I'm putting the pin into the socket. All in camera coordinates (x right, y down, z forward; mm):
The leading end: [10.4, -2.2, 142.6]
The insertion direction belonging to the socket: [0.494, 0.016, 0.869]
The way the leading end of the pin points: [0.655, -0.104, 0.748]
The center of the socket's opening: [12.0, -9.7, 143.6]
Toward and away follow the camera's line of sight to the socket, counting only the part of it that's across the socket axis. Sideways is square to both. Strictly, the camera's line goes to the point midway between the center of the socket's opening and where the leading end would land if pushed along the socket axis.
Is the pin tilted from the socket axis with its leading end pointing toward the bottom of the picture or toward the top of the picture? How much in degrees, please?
Up, 8°
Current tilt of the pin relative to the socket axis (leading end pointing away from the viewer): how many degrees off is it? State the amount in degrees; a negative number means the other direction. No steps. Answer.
-11
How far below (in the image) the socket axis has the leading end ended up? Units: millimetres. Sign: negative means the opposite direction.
7.6
